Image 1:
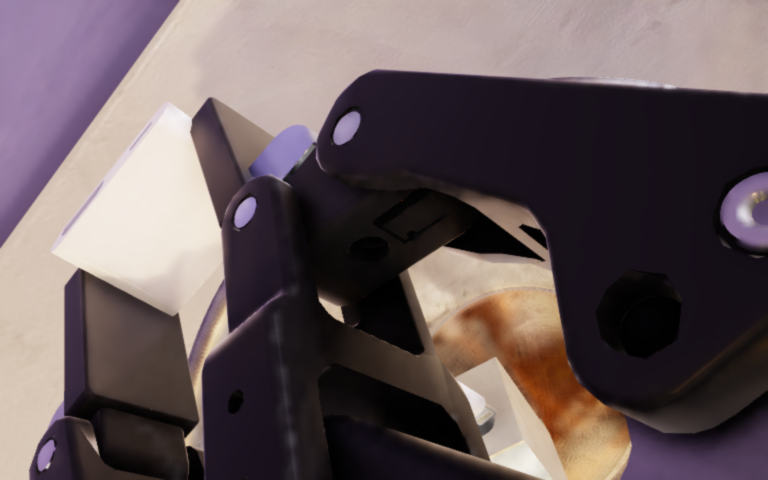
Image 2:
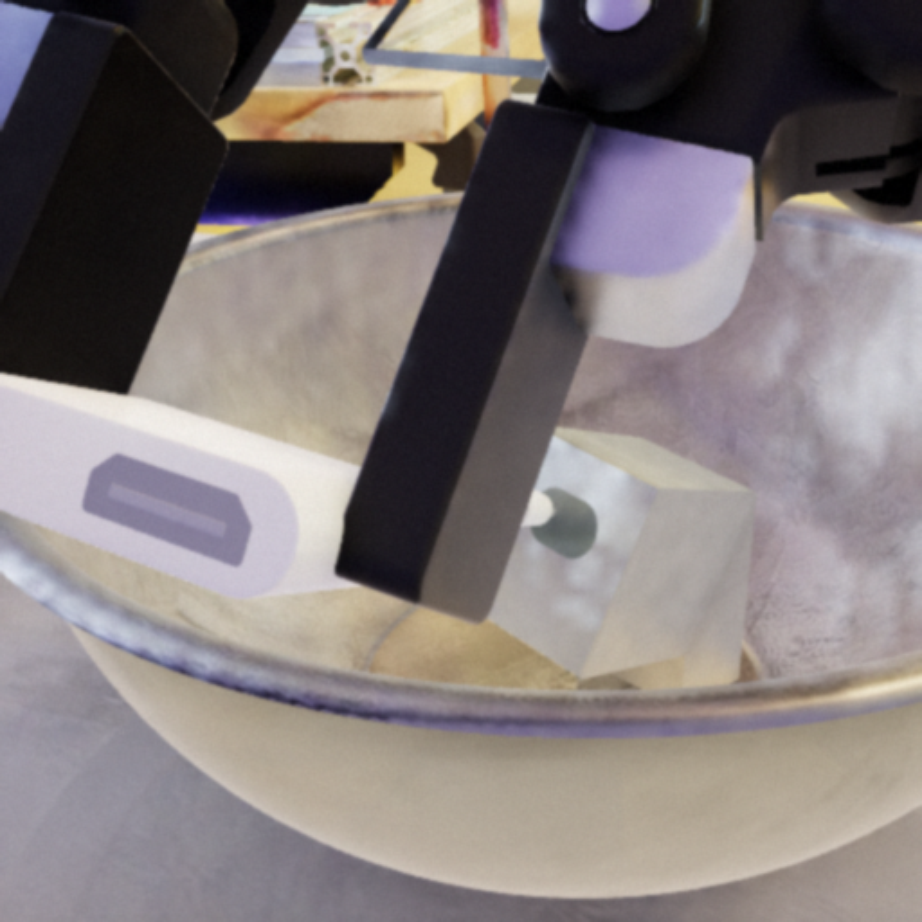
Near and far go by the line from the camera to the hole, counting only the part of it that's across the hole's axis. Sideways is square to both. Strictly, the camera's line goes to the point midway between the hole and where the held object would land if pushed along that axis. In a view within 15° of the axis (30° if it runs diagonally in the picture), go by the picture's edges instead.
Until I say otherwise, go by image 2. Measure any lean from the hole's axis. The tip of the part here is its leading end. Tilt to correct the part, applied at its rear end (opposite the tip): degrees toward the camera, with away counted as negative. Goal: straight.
-15.5°

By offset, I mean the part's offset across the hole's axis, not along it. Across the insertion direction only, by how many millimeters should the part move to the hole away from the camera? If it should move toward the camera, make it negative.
-4.1 mm

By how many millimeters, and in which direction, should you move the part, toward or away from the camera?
4.1 mm toward the camera

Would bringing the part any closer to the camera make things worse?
No

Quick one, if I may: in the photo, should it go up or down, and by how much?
Down, 2.9 mm

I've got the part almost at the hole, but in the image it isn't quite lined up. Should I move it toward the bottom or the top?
bottom
